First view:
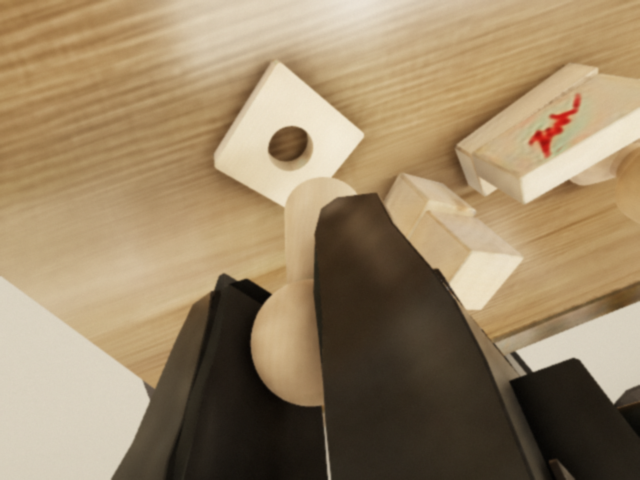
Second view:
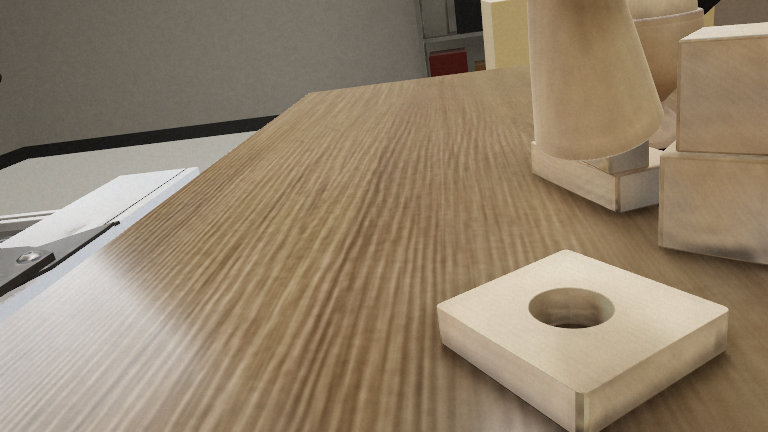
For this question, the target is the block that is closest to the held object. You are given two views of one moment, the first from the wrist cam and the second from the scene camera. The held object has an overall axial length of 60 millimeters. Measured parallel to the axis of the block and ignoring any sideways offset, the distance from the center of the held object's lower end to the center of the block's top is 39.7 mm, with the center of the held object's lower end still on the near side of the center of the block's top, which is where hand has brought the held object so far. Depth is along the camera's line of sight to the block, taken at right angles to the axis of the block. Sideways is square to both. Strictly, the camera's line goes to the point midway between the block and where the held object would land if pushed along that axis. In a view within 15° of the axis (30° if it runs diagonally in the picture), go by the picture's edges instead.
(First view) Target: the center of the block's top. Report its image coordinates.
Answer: (291, 150)

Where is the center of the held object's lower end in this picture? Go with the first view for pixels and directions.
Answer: (323, 214)

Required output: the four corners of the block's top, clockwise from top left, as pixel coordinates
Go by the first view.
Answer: (278, 60), (366, 134), (300, 216), (211, 167)

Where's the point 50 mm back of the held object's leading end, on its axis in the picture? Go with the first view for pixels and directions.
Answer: (311, 338)

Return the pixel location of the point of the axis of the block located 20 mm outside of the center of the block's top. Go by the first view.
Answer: (301, 172)

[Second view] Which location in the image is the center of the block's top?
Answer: (572, 306)

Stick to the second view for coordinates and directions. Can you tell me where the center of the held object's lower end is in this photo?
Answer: (596, 126)

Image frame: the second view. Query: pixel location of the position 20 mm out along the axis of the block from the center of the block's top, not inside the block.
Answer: (569, 223)

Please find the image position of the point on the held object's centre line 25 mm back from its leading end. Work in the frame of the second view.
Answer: (574, 6)

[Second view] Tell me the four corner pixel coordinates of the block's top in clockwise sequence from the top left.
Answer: (433, 305), (565, 248), (732, 308), (583, 397)

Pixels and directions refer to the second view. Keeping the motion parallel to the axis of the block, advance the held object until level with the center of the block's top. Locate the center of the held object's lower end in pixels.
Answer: (599, 302)

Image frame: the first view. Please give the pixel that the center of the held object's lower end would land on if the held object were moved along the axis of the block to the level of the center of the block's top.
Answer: (298, 163)

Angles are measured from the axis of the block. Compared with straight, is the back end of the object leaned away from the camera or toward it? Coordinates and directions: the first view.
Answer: Toward the camera

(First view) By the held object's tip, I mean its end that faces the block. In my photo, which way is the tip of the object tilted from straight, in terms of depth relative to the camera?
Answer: Away from the camera

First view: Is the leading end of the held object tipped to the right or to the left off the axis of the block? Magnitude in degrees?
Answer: right, 13°

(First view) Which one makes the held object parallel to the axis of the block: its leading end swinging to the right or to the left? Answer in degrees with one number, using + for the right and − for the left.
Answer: -13

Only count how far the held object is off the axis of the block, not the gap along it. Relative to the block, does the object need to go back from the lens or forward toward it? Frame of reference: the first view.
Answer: Forward toward the lens, 6.2 mm.

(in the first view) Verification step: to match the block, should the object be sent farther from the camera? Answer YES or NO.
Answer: NO
